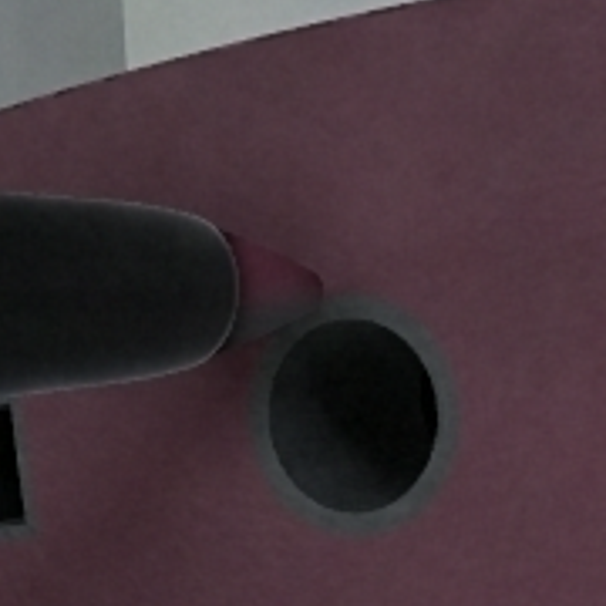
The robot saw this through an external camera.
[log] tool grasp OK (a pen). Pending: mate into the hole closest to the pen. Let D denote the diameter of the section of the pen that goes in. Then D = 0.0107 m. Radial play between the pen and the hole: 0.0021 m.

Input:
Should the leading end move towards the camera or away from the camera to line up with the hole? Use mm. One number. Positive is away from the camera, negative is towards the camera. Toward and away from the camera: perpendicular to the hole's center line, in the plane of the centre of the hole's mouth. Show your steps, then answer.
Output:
Leading end at [304, 291], hole at [350, 416]
Gap along the axis ≈ 0.6 mm
Pushed straight in, it lands at [308, 291]
Its miss has a component of 38.3 px away from the camera
Scale that way ≈ 11.13 px/mm
Offset = 38.3 / 11.13 = 3.4 mm
Answer: -3.4
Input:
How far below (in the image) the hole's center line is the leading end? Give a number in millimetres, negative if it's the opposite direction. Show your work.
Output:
Leading end at [304, 291], hole at [350, 416]
Gap along the axis ≈ 0.6 mm
Pushed straight in, it lands at [308, 291]
Its miss has a component of 126.9 px up in the image
Scale that way ≈ 12.98 px/mm
Offset = 126.9 / 12.98 = 9.8 mm
Answer: -9.8
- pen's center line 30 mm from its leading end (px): [72, 293]
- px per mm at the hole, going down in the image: 13.0
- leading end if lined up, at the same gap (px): [346, 416]
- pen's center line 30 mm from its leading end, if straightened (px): [70, 281]
